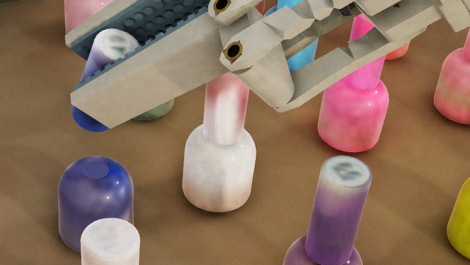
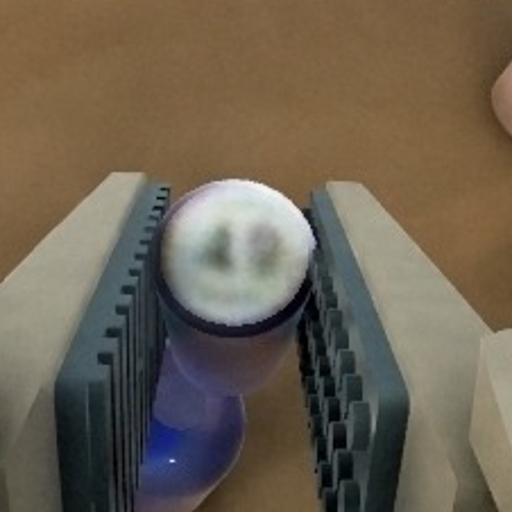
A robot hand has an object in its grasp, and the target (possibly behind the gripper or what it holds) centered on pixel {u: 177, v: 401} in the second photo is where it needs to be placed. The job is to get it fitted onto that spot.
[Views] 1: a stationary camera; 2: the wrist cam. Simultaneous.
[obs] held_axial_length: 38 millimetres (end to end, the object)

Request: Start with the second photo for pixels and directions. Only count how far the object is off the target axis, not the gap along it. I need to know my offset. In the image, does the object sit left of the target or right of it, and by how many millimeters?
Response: Right of it, 1.7 mm
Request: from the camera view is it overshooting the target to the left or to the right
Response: to the right
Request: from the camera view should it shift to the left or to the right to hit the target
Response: to the left
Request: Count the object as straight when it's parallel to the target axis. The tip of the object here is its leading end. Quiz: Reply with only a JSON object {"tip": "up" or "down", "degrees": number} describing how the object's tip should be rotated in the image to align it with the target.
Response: {"tip": "down", "degrees": 12}
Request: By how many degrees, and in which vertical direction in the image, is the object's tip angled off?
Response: 12° up
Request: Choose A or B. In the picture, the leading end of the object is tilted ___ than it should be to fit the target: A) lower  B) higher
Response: B
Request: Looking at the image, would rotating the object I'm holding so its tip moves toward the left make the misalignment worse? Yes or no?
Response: No
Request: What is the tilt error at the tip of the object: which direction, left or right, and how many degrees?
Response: Right, 15°
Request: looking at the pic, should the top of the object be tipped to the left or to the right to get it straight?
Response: right
